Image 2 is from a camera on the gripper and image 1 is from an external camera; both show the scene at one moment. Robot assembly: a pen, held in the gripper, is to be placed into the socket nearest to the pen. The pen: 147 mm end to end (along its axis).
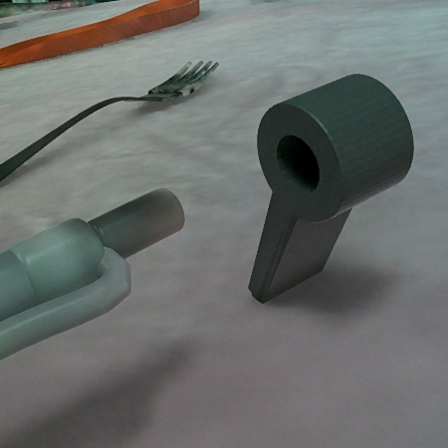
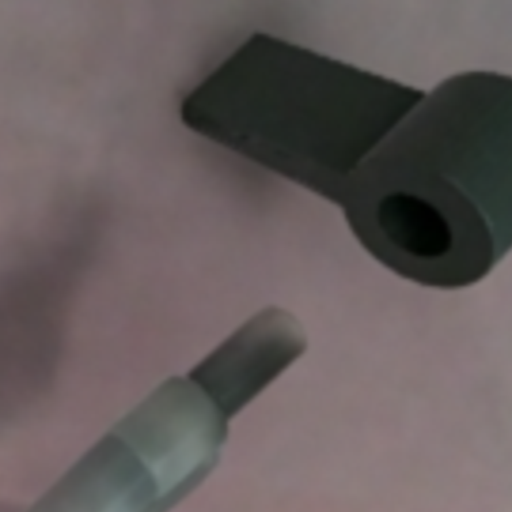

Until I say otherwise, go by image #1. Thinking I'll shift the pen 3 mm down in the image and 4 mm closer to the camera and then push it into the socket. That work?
No. Swing the pen's tail end 3° up in the image, pivoting on its leading end. Then make that move, and slide it straight in.
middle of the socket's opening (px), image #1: x=297, y=164
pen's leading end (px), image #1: x=173, y=206
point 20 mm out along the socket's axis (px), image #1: x=232, y=194
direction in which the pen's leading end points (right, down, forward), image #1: [0.75, -0.44, 0.50]
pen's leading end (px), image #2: x=286, y=324
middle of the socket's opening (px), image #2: x=413, y=226
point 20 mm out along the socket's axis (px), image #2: x=342, y=298
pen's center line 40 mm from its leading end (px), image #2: x=121, y=481
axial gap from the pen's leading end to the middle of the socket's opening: 33 mm
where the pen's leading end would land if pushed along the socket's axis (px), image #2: x=406, y=203
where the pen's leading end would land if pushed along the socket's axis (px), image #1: x=282, y=158
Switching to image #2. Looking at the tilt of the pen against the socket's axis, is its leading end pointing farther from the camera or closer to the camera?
closer
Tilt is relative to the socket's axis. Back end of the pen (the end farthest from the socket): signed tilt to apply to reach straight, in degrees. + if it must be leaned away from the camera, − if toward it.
-3°
